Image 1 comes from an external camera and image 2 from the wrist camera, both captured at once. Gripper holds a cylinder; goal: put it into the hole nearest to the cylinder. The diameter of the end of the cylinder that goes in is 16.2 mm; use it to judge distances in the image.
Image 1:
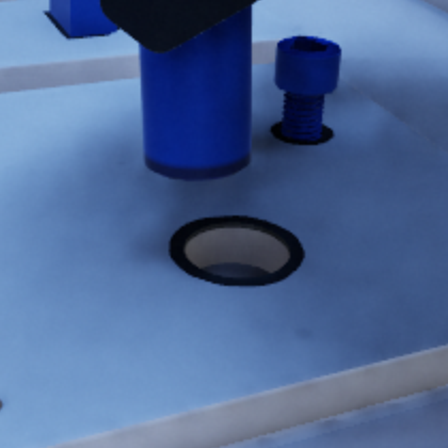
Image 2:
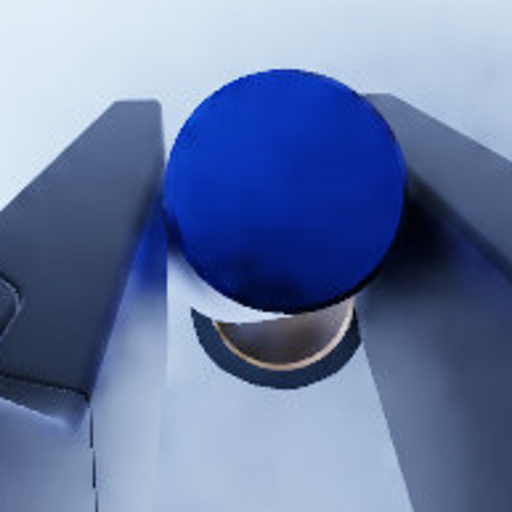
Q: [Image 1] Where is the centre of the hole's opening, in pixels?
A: [237, 249]
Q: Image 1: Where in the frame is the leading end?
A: [197, 161]
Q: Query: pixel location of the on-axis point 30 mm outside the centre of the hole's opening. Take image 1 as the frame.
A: [248, 75]
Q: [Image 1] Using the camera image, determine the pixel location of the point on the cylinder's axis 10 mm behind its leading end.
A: [196, 97]
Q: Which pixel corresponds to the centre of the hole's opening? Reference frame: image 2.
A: [282, 298]
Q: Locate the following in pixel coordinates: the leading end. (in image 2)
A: [238, 245]
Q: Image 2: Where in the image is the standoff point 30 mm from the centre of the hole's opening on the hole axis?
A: [291, 309]
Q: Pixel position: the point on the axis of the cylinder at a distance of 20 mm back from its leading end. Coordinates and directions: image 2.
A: [252, 228]
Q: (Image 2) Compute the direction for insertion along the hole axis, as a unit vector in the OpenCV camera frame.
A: [0.02, 0.14, 0.99]
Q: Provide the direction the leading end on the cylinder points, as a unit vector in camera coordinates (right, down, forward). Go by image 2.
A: [-0.05, 0.21, 0.98]
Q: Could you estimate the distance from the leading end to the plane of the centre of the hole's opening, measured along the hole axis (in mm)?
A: 17
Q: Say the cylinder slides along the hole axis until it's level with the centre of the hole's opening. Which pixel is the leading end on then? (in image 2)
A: [239, 245]
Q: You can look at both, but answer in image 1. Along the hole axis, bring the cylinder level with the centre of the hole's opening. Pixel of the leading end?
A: [193, 259]
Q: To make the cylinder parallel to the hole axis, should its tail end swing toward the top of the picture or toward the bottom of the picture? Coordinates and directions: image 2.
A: down
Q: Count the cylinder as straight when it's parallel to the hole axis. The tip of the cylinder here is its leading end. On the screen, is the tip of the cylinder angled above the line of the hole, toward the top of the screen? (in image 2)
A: No
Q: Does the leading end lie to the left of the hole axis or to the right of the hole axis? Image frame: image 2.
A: left
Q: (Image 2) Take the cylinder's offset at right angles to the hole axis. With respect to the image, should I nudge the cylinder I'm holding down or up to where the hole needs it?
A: down
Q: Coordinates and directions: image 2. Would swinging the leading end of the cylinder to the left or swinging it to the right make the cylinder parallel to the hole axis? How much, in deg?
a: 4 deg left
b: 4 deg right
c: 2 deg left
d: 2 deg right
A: b
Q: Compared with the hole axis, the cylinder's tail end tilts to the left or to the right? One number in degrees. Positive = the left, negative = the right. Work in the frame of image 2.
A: -4
